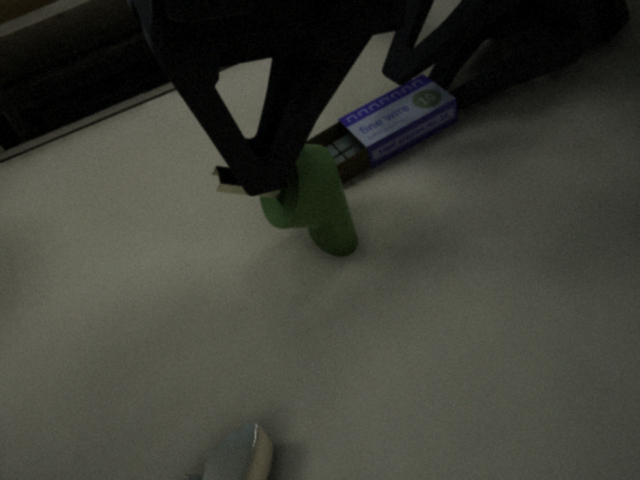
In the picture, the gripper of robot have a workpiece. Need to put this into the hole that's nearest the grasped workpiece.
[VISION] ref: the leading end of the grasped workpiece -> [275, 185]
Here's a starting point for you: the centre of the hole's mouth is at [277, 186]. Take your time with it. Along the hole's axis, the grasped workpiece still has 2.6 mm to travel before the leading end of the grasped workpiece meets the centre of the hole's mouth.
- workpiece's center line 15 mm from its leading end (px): [240, 181]
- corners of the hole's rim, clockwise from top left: [273, 166], [288, 185], [282, 206], [267, 187]
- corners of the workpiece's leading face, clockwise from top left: [275, 173], [280, 190], [276, 198], [270, 181]
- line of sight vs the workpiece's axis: 62.2°
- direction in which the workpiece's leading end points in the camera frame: [0.84, 0.06, 0.53]
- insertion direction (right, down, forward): [0.84, -0.05, 0.53]
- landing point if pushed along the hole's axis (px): [281, 185]
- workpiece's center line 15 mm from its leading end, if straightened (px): [240, 185]
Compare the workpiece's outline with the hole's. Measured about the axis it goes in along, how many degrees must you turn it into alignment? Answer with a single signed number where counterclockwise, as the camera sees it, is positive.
+16.7 degrees
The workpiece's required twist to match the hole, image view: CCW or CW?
CCW
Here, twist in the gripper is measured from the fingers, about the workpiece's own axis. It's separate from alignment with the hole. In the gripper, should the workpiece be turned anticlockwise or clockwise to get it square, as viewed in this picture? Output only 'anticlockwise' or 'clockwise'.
anticlockwise
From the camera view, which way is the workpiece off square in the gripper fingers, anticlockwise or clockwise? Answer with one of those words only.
clockwise
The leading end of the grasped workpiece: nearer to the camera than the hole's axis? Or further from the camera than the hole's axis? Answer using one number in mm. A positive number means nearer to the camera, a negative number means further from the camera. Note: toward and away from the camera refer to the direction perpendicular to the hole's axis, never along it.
2.9
